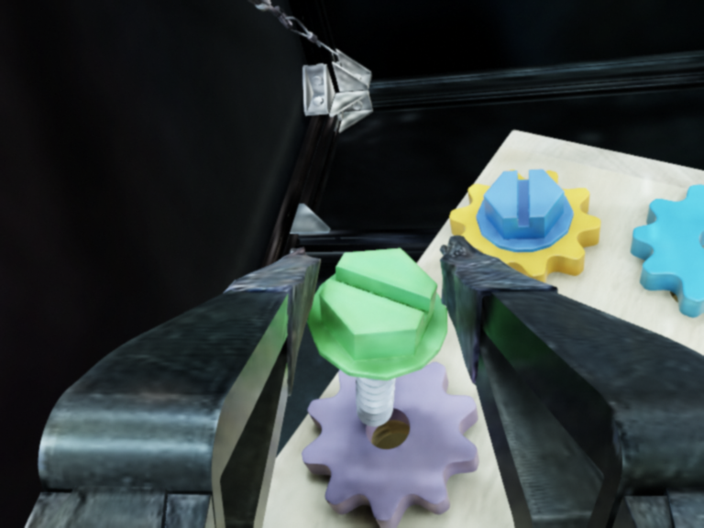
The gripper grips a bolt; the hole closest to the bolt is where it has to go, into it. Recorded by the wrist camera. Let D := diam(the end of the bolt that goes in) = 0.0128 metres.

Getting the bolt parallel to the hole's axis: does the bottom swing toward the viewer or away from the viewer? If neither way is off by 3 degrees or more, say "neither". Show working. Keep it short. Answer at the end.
Bottom at (374, 410)
50 mm back along its center line: (377, 314)
If it were straight, that would be at (334, 314)
The difference has a component of 13.9 px toward the viewer
At about 3.27 px/mm, that's 13.9 / 3.27 = 4.3 mm
Its back end leans asin(4.3 / 50) = 5° that way, so its bottom points away from the viewer
Answer: Toward
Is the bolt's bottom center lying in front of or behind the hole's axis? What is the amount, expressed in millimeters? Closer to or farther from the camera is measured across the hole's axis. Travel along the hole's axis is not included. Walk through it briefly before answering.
Bottom at (374, 410), hole at (387, 427)
Gap along the axis ≈ 3.7 mm
Pushed straight in, it lands at (376, 416)
Its miss has a component of 14.9 px away from the viewer
Scale that way ≈ 2.99 px/mm
Offset = 14.9 / 2.99 = 5.0 mm
Answer: Behind, 5.0 mm
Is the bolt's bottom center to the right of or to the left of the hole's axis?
Left
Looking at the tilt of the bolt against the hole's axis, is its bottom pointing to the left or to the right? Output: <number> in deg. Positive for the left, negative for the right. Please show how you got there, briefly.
Bottom at (374, 410)
50 mm back along its center line: (377, 314)
If it were straight, that would be at (334, 314)
The difference has a component of 39.9 px to the right
At about 4.14 px/mm, that's 39.9 / 4.14 = 9.6 mm
Its back end leans asin(9.6 / 50) = 11° that way, so its bottom points to the left
Answer: +11
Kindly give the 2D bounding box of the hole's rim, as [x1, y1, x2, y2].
[366, 407, 409, 448]
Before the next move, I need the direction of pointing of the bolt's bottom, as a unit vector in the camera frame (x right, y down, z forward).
[0.01, 0.64, 0.77]
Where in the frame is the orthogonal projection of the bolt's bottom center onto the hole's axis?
(385, 422)
